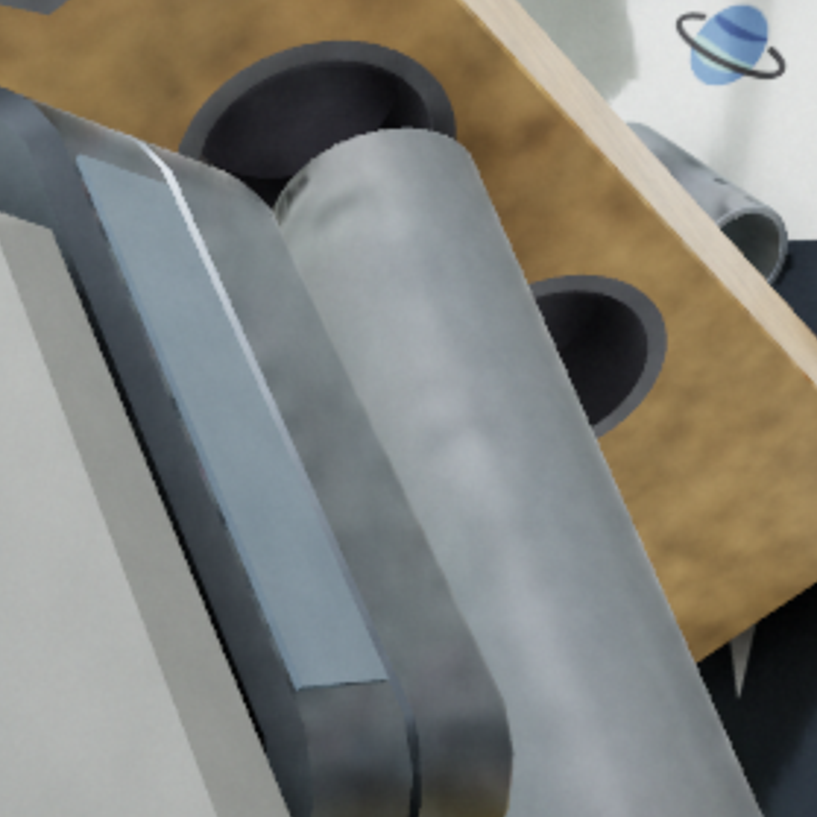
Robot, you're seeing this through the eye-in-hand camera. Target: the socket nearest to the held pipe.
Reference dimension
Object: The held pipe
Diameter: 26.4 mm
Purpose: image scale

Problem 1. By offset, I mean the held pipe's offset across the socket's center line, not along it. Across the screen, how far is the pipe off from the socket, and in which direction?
4.7 mm to the right
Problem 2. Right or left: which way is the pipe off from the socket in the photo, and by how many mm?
Right, 4.7 mm
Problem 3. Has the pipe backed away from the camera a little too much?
Yes
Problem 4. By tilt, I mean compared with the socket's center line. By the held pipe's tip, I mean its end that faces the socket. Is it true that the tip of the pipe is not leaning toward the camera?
No
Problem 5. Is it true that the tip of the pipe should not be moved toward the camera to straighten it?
Yes
